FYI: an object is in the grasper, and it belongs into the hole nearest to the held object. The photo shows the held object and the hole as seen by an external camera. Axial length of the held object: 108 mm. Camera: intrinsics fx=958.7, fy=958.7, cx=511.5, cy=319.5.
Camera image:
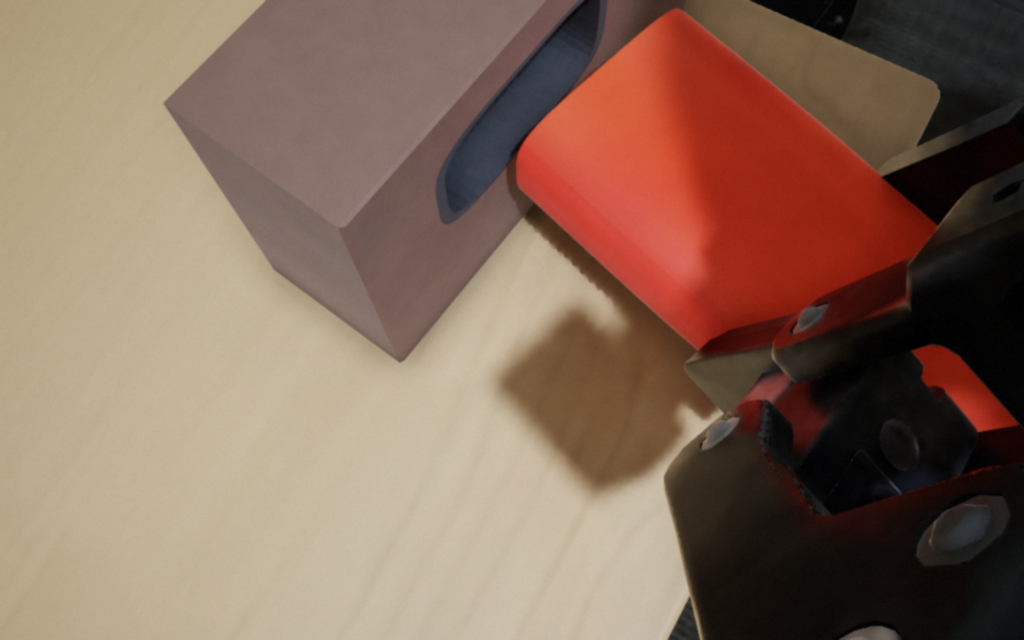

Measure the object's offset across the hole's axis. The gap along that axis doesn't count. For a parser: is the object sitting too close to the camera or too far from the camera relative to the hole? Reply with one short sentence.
It is too far from the camera.
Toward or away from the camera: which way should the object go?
Toward the camera
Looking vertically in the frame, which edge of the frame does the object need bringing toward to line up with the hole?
The bottom edge
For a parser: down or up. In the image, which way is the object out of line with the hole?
up
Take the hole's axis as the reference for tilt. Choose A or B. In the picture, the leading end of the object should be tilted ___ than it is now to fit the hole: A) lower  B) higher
A
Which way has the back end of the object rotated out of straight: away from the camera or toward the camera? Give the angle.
Toward the camera, 4°
